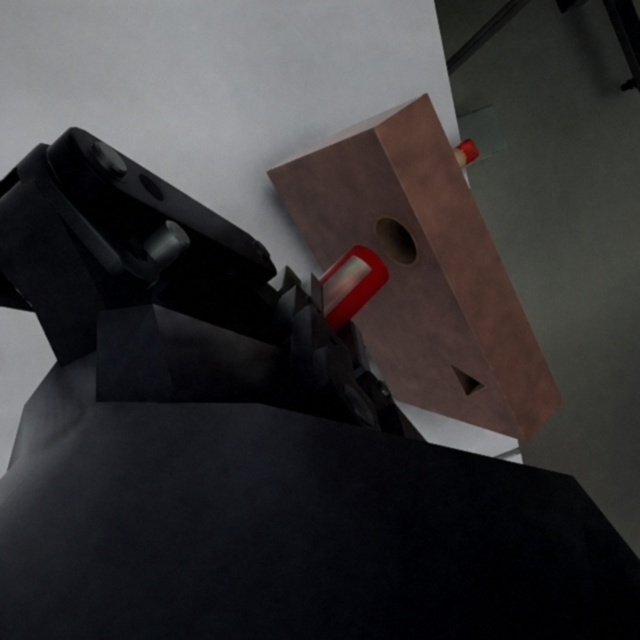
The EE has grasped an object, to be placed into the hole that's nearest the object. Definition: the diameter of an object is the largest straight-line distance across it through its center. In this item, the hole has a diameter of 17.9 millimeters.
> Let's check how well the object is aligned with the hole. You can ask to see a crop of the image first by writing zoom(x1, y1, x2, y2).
zoom(270, 170, 440, 340)
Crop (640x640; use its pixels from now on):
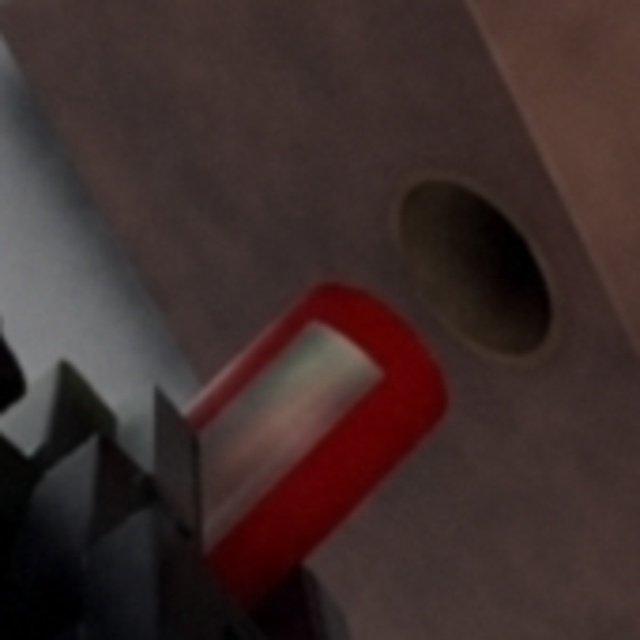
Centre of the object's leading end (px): (376, 353)
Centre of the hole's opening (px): (473, 269)
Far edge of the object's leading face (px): (343, 378)
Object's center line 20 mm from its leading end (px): (224, 505)
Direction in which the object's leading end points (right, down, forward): [0.66, -0.67, 0.34]
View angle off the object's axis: 63°
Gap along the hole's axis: 11.6 mm
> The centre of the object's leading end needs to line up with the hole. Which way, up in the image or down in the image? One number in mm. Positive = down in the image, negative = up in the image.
-0.5
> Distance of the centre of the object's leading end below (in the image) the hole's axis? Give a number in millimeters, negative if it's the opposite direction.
0.5
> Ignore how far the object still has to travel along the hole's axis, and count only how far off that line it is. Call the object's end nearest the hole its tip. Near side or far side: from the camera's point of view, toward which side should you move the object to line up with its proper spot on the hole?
Near side
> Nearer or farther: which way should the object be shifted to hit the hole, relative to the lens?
Nearer
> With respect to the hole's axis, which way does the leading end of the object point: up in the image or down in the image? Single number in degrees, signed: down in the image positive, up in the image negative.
-6
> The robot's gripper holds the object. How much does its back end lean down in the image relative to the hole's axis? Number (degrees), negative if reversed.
6
